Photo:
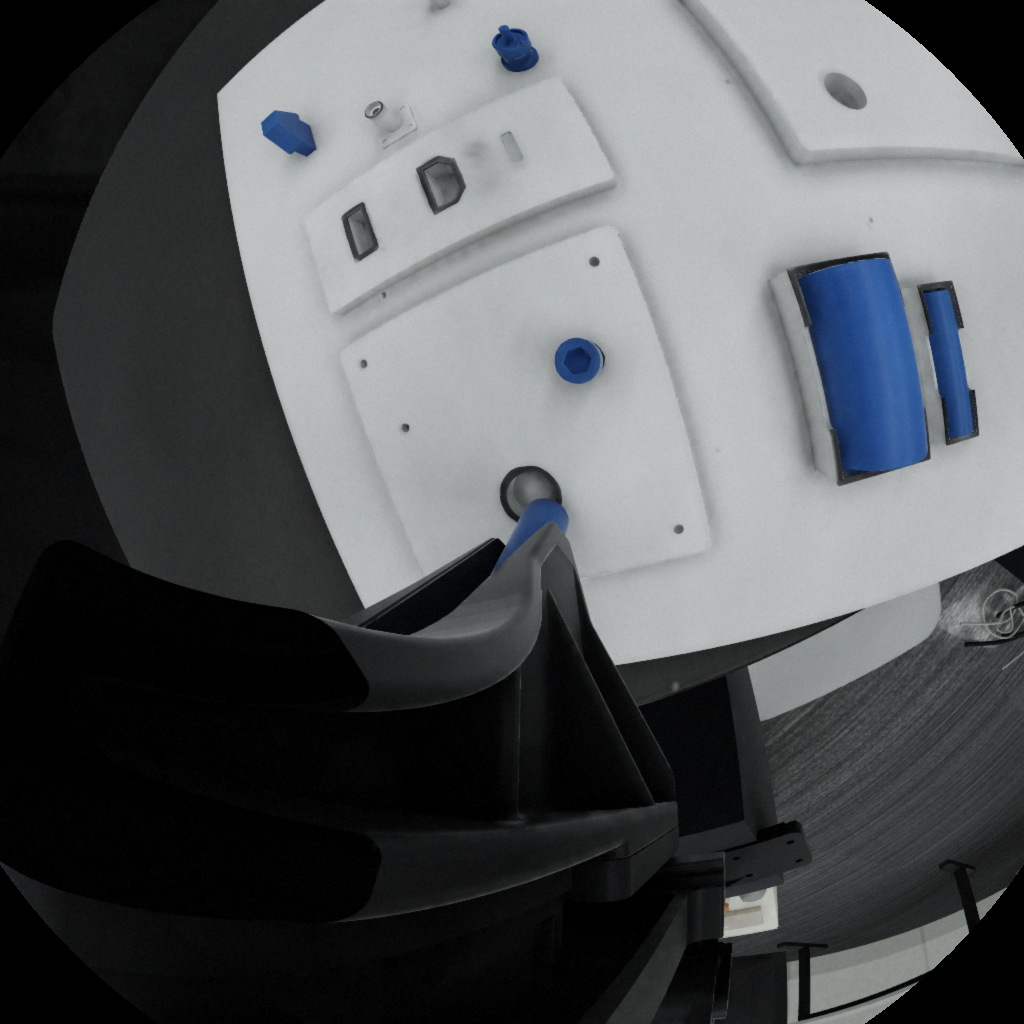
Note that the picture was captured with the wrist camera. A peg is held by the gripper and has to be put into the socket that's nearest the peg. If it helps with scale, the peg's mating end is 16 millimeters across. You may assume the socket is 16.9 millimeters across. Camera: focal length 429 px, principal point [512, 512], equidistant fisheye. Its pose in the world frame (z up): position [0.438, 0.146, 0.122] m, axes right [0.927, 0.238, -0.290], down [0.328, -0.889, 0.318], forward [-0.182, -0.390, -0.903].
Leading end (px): [545, 519]
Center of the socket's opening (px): [530, 497]
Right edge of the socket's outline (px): [555, 499]
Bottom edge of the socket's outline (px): [530, 520]
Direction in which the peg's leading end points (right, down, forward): [0.25, -0.42, 0.87]
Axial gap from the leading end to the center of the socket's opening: 2.8 mm
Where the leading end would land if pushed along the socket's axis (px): [547, 516]
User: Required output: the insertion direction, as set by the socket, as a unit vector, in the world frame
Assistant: [0.00, 0.00, -1.00]
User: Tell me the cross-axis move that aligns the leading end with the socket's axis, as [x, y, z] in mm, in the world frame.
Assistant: [-7.5, 4.8, 0.0]
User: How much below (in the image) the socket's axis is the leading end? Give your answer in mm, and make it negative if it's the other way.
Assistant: 6.5
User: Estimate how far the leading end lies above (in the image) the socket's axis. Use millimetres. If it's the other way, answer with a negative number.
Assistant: -6.5
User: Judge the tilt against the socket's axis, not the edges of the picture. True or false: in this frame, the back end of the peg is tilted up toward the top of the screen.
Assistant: False
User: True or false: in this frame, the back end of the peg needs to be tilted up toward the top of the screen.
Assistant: True
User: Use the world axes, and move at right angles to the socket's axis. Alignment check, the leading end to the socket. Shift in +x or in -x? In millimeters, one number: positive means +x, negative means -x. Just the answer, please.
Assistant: -7.5
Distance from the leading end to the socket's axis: 8.9 mm
